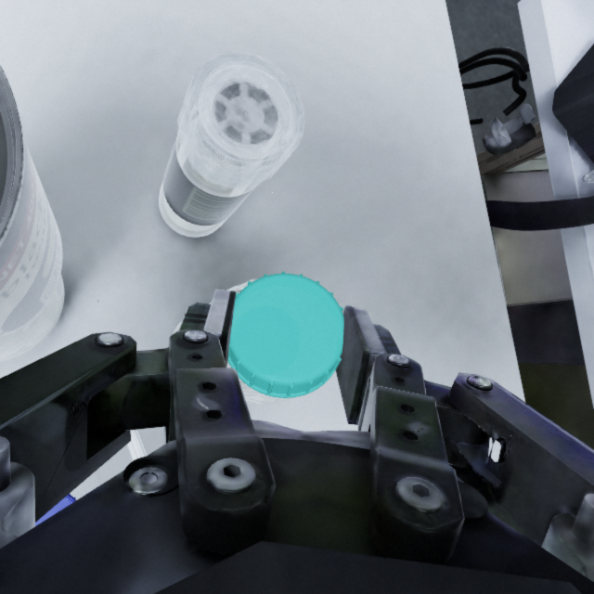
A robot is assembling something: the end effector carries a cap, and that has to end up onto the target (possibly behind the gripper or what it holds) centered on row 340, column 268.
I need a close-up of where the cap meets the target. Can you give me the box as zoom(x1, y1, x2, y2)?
zoom(180, 230, 390, 440)
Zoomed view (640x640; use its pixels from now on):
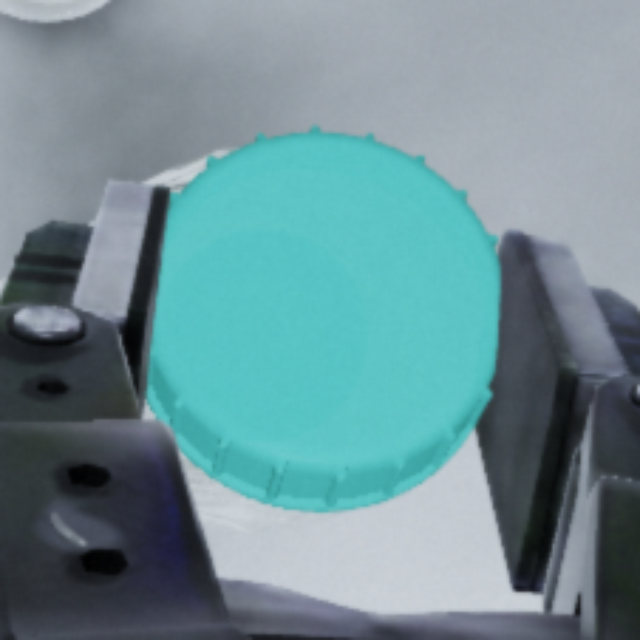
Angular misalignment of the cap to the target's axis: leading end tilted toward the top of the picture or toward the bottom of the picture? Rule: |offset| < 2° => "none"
Down
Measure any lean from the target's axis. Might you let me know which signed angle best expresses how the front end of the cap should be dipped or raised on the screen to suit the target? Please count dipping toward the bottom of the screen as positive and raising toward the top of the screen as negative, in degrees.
-20.5°
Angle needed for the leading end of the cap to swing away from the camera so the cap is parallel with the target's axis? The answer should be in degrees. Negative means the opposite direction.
-9.9
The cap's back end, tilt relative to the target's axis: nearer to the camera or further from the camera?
Nearer
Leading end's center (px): (316, 329)
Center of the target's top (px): (268, 336)
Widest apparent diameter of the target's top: 390 px
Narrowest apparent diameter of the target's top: 366 px
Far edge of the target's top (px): (447, 319)
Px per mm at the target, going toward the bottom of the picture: 8.3
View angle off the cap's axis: 22.3°
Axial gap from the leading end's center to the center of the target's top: 1.93 cm
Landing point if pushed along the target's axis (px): (264, 334)
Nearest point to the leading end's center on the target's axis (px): (320, 331)
